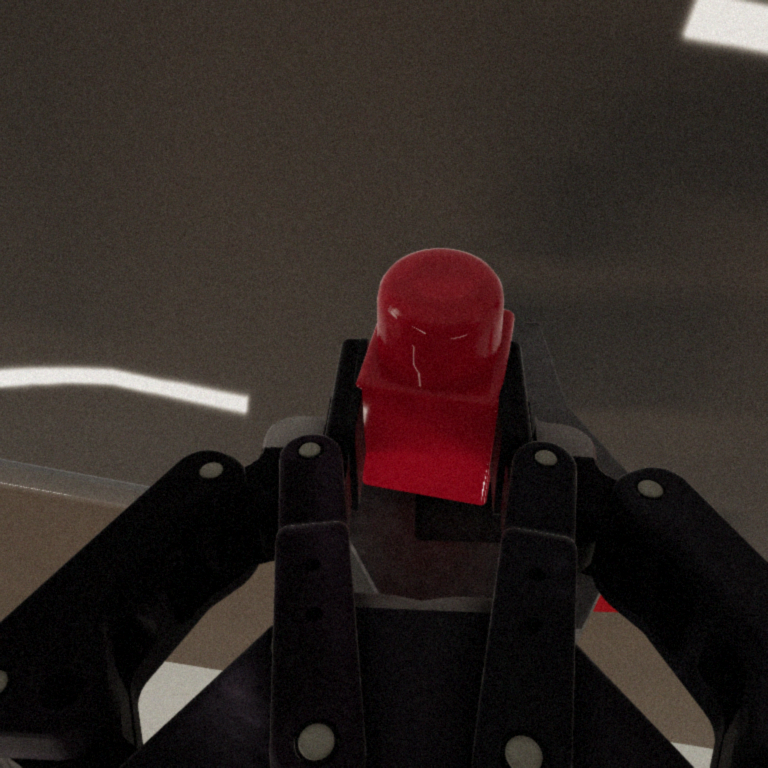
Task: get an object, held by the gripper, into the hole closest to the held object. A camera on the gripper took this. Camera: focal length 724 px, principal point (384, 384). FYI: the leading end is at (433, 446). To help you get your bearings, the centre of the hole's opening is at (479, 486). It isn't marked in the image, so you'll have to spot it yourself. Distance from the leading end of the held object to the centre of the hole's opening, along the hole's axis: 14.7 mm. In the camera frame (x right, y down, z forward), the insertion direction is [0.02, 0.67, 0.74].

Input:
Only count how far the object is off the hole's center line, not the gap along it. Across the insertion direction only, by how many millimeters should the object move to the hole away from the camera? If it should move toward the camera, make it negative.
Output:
-1 mm
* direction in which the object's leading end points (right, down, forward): [0.02, 0.67, 0.74]
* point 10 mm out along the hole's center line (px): (482, 464)
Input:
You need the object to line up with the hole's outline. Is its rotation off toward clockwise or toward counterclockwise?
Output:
It's off toward clockwise.
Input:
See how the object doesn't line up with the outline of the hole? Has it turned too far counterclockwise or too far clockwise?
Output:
clockwise
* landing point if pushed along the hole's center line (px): (432, 478)
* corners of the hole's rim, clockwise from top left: (417, 434), (537, 437), (549, 544), (414, 540)
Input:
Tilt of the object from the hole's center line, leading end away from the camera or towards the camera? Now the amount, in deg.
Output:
0°
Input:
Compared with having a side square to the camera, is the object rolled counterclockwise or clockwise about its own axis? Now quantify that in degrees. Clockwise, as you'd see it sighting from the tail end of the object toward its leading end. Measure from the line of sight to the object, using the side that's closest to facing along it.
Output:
clockwise, 8°
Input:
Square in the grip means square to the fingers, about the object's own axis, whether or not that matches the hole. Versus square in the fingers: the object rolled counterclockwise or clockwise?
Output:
clockwise
